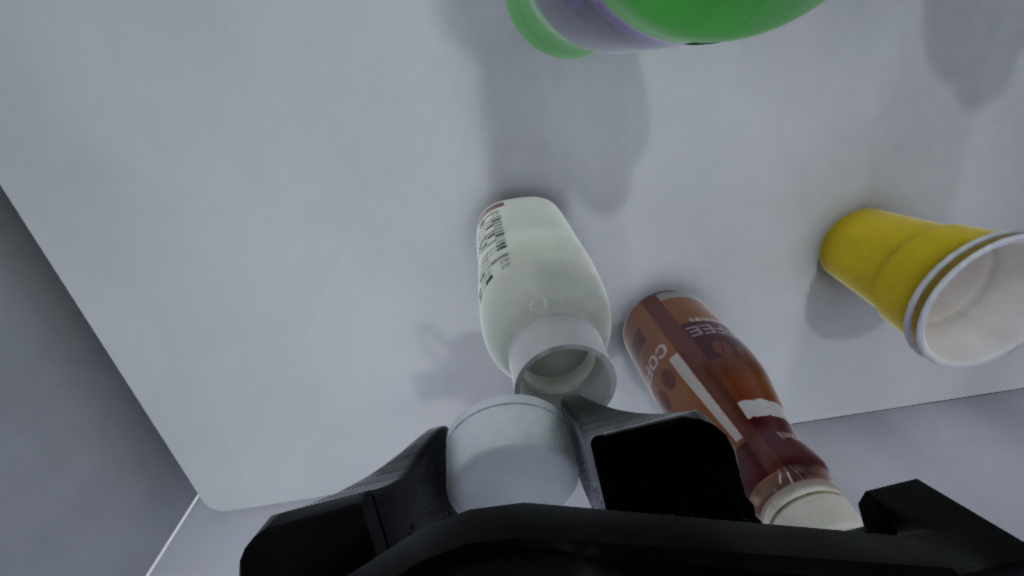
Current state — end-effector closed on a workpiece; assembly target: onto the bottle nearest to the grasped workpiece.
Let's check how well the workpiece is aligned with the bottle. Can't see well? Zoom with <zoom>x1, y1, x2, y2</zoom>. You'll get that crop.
<zoom>340, 176, 740, 576</zoom>
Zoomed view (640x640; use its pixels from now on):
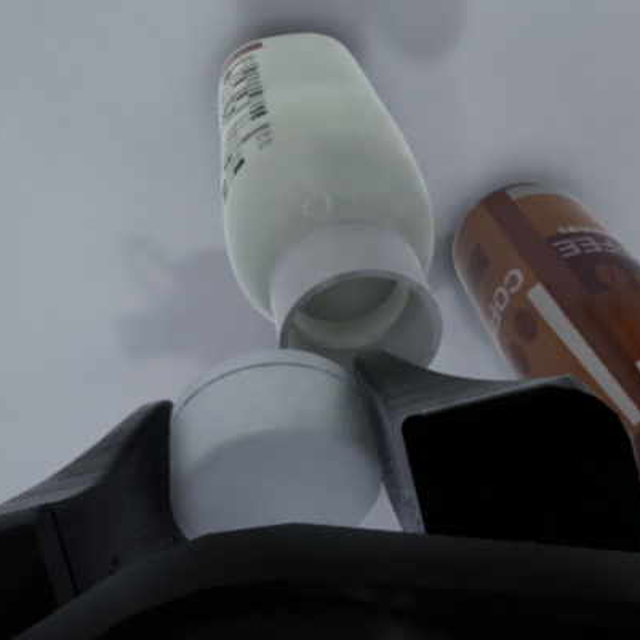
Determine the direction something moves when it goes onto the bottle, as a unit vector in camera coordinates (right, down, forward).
[-0.09, -0.44, 0.89]
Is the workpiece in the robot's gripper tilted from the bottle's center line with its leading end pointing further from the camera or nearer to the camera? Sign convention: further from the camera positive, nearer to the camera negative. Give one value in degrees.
-4
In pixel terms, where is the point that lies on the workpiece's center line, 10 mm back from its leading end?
[273, 464]
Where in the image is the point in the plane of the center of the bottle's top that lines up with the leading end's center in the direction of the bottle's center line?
[265, 397]
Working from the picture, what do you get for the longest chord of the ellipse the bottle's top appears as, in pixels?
167
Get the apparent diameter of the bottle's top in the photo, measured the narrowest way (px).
130
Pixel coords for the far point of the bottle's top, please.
[370, 400]
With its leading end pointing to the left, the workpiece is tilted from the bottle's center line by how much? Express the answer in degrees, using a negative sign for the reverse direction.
1
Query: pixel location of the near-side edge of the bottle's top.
[351, 270]
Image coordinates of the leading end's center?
[268, 422]
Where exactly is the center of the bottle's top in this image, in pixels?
[361, 339]
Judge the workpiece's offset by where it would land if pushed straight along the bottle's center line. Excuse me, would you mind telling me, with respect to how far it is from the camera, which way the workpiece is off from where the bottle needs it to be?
Too far from the camera
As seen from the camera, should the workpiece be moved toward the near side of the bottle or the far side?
near
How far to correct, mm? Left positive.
-21.5 mm
